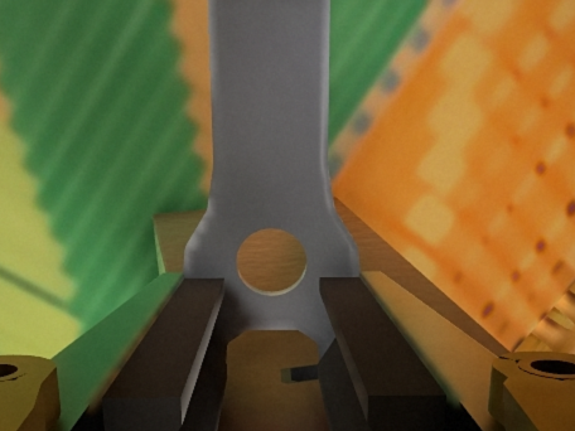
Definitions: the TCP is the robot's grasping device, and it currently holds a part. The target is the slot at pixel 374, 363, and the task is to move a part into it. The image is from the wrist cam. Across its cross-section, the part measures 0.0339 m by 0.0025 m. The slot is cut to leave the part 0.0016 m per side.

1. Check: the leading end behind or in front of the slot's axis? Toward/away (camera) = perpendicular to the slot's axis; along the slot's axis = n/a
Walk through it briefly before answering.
Leading end at (272, 374), slot at (374, 363)
Gap along the axis ≈ 0.9 mm
Pushed straight in, it lands at (272, 377)
Its miss has a component of 15.1 px toward the viewer
Scale that way ≈ 2.4 px/mm
Offset = 15.1 / 2.4 = 6.3 mm
Final answer: In front

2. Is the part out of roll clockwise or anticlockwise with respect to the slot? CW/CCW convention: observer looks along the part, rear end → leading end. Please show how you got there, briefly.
Across its leading end, its midline runs from (203, 374) to (341, 373)
Matched to the slot, that would run from (204, 382) to (338, 366)
So it's rolled about 13° clockwise
Final answer: Clockwise

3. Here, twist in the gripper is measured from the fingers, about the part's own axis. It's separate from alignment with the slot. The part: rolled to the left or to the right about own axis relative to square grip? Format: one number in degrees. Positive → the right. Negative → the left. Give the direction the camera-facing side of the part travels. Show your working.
Across its leading end, its midline runs from (203, 374) to (341, 373)
Square in the fingers, that would run from (203, 374) to (341, 373)
So it's rolled about 0°
Final answer: 0

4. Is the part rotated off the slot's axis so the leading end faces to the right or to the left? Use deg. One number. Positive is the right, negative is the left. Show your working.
Leading end at (272, 374)
50 mm back along its center line: (270, 118)
If it were straight, that would be at (264, 119)
The difference has a component of 5.0 px to the right
At about 5.87 px/mm, that's 5.0 / 5.87 = 0.9 mm
Its rear end leans asin(0.9 / 50) = 1° that way, so its leading end points to the left
Final answer: -1
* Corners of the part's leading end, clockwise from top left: (205, 371), (342, 370), (343, 376), (204, 377)
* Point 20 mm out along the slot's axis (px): (378, 275)
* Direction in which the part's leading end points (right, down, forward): [0.00, 0.88, 0.48]
